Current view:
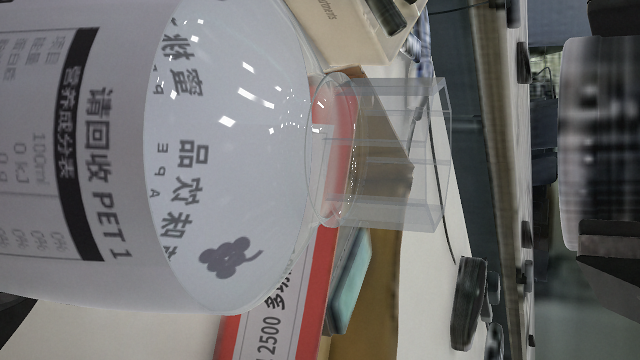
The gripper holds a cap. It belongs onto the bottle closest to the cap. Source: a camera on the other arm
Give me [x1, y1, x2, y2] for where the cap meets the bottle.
[320, 0, 640, 320]
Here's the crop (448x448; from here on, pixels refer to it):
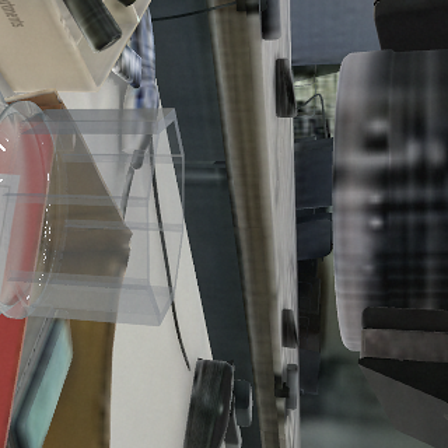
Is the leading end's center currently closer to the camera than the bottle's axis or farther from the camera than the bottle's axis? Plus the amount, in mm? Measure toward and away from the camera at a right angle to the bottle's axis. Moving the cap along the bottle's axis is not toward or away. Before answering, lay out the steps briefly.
Leading end at (347, 203), bottle at (168, 217)
Gap along the axis ≈ 19.9 mm
Pushed straight on, it lands at (163, 199)
Its miss has a component of 5.2 px closer to the camera
Scale that way ≈ 1.57 px/mm
Offset = 5.2 / 1.57 = 3.3 mm
Final answer: closer, 3.3 mm
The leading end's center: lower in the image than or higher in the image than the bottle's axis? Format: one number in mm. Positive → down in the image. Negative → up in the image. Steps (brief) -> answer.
Leading end at (347, 203), bottle at (168, 217)
Gap along the axis ≈ 19.9 mm
Pushed straight on, it lands at (163, 199)
Its miss has a component of 17.8 px up in the image
Scale that way ≈ 8.42 px/mm
Offset = 17.8 / 8.42 = 2.1 mm
Final answer: -2.1
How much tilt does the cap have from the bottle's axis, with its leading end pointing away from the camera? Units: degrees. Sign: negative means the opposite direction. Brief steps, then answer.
If it were straight, the cap would be seen about 91° from end-on
It's seen about 85° from end-on
Its rear end leans 91 - 85 = 6° closer to the camera, so its leading end points farther from the camera
Final answer: 6
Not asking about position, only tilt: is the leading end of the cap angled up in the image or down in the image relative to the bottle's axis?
down
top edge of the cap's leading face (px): (347, 55)
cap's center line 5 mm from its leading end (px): (398, 202)
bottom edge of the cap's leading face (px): (347, 350)
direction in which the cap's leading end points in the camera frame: [-0.89, 0.00, 0.45]
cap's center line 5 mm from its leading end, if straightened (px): (398, 204)
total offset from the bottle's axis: 3.9 mm
